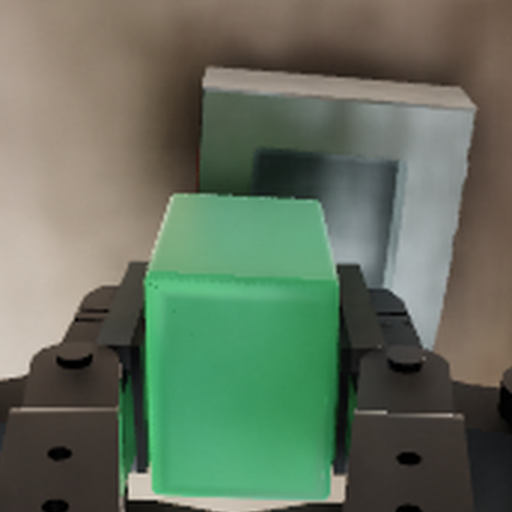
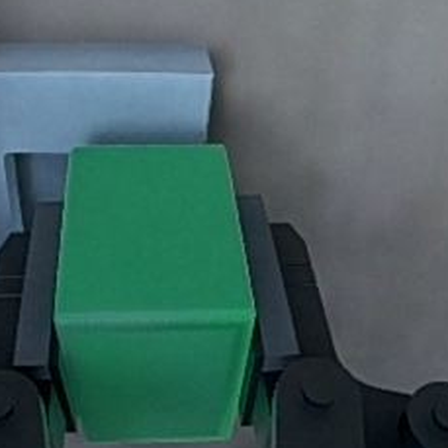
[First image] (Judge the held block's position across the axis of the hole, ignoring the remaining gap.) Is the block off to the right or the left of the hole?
It's off to the left.
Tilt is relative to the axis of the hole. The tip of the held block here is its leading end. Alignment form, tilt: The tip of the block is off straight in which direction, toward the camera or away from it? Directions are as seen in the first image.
The tip is off straight by 5° away from the camera.
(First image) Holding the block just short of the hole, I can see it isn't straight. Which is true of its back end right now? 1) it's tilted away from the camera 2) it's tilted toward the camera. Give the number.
2
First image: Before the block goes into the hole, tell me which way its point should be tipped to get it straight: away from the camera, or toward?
Toward
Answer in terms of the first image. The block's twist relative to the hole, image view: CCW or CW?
CCW
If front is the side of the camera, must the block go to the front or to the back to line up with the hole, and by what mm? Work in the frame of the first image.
To the front, 5.5 mm.
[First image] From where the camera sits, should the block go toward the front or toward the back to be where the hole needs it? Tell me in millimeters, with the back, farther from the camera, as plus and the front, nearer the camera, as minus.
-5.5 mm
